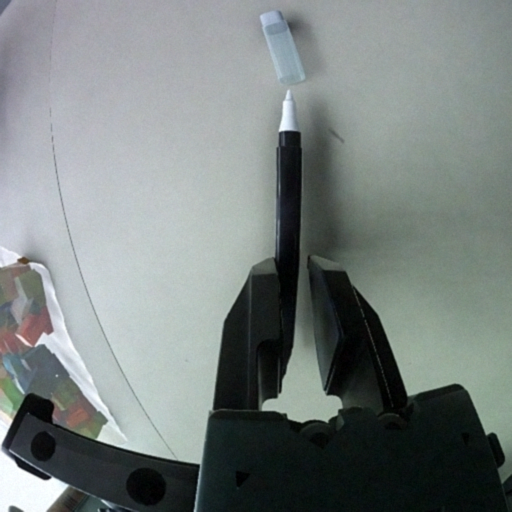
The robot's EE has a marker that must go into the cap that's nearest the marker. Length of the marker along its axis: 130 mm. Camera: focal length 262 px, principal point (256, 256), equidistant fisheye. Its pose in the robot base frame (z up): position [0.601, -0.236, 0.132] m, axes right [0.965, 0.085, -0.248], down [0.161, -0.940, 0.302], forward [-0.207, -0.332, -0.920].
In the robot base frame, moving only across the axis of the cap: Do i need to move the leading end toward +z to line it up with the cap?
no

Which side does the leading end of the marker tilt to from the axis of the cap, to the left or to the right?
right

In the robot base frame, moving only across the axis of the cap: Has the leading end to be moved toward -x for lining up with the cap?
no

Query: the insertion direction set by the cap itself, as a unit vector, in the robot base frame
[-0.32, 0.95, 0.01]

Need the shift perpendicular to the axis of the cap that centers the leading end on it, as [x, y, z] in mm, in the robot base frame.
[2.0, 0.7, -4.5]

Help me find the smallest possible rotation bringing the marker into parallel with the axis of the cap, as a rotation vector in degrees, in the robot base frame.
[2, 1, 14]

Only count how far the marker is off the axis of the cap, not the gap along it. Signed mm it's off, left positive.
2.3 mm

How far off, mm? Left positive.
2.3 mm

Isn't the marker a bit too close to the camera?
Yes

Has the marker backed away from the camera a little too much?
No

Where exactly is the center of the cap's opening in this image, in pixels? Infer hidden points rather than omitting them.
(292, 79)

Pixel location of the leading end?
(289, 89)

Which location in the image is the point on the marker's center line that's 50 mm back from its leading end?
(288, 218)

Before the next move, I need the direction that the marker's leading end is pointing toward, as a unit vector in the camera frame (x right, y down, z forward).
[0.00, -0.96, -0.29]

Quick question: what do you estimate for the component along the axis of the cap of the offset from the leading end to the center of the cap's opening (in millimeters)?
5.6 mm

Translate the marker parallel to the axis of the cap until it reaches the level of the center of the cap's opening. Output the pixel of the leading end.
(285, 76)
